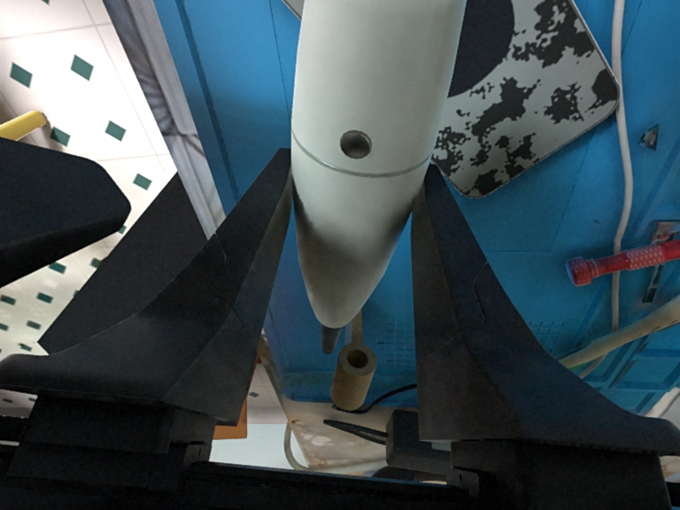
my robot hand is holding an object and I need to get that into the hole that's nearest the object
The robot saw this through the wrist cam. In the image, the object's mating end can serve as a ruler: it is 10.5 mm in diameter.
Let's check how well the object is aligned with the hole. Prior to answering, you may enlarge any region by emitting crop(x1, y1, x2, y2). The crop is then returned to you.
crop(250, 270, 390, 410)
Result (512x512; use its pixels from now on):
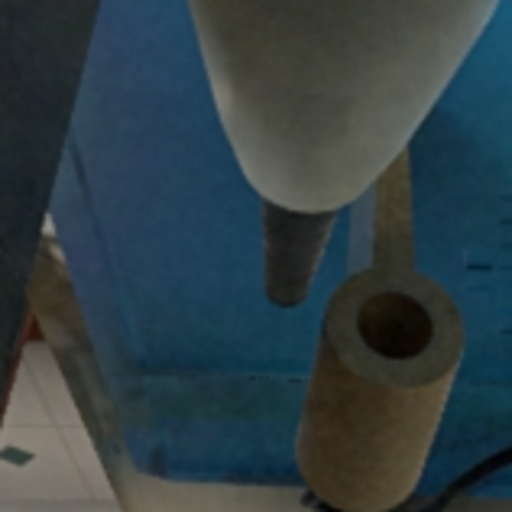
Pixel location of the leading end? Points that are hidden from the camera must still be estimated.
[286, 286]
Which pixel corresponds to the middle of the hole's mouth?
[395, 325]
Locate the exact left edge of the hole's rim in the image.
[356, 315]
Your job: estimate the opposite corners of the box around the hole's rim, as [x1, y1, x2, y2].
[356, 291, 433, 360]
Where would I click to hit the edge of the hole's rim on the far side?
[401, 292]
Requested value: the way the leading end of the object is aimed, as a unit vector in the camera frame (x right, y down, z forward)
[-0.09, 0.60, 0.79]
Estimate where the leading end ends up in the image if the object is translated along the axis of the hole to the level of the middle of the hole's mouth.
[280, 319]
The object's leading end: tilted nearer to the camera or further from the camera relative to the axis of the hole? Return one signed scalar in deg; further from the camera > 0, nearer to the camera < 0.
11
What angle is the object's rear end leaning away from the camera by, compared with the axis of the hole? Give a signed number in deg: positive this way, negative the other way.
-11
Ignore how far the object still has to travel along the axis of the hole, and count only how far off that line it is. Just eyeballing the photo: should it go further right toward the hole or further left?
It should go further right.
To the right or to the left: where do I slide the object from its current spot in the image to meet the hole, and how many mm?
To the right, 16.6 mm
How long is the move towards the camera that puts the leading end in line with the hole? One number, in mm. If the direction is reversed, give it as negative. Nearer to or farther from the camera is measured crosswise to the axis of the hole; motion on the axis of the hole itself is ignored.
-3.9
